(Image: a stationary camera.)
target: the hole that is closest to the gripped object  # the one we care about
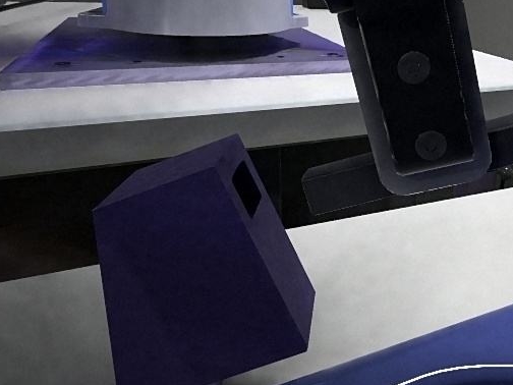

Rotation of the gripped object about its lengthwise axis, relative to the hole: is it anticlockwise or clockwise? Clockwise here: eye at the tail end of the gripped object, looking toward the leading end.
Clockwise
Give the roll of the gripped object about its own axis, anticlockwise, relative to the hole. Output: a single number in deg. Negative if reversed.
-8
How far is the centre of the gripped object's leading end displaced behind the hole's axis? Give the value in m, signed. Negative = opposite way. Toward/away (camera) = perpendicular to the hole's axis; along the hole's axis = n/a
-0.001
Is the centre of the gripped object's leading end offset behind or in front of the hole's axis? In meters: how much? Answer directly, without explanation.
In front, 0.001 m
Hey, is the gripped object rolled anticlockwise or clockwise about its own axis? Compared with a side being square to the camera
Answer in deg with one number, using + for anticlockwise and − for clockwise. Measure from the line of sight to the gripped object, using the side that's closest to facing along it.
16
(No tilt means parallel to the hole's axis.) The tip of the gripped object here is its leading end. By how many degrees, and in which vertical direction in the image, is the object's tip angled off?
5° up
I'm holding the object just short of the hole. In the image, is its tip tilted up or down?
Up
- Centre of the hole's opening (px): [247, 187]
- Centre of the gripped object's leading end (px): [309, 191]
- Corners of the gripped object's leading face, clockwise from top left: [307, 167], [318, 202], [312, 217], [299, 179]
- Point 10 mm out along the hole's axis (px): [289, 172]
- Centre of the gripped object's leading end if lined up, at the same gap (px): [302, 167]
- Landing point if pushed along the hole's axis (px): [253, 211]
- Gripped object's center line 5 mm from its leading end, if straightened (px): [331, 183]
